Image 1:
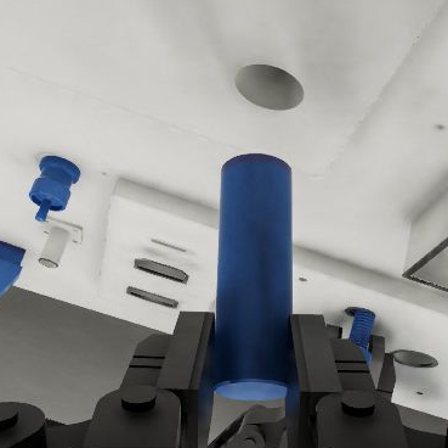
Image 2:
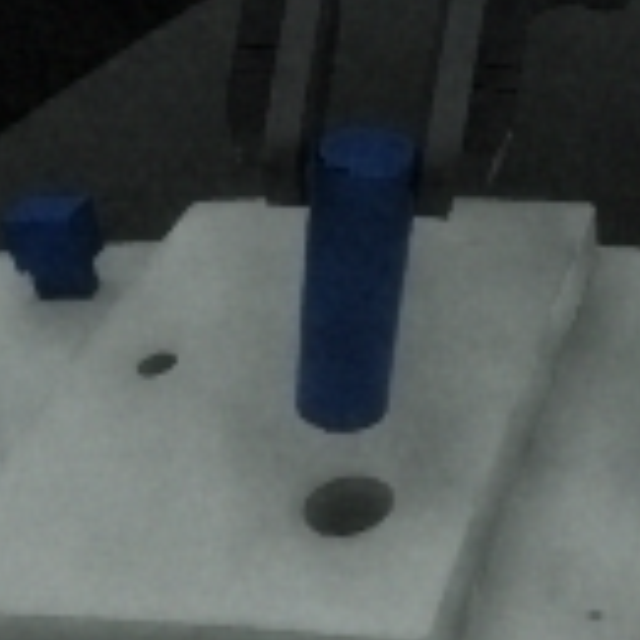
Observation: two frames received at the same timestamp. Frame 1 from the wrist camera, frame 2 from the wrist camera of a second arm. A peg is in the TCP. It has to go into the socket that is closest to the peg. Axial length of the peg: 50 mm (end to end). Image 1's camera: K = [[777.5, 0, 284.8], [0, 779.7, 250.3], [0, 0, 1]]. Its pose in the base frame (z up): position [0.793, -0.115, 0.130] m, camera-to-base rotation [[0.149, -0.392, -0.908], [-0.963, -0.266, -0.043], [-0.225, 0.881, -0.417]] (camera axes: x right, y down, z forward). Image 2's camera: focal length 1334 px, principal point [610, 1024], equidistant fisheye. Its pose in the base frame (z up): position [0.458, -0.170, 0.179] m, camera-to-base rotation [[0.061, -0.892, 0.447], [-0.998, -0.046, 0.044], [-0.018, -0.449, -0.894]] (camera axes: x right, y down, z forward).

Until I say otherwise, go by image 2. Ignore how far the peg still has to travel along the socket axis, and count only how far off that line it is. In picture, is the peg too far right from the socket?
Yes
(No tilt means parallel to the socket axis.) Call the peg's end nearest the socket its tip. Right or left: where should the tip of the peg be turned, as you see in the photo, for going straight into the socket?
right
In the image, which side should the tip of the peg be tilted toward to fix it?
Right
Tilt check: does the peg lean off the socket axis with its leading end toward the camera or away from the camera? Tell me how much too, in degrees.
Away, 4°
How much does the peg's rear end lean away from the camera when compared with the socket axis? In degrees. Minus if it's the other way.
-4
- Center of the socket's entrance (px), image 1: [269, 88]
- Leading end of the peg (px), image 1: [256, 170]
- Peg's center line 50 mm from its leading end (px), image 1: [251, 390]
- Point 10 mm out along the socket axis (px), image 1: [259, 122]
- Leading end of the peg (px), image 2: [341, 405]
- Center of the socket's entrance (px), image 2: [348, 504]
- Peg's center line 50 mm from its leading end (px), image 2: [366, 150]
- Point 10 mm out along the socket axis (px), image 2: [339, 463]
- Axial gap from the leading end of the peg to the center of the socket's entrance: 0.0226 m
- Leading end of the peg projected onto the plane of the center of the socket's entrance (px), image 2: [361, 502]
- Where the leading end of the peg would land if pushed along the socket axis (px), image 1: [279, 90]
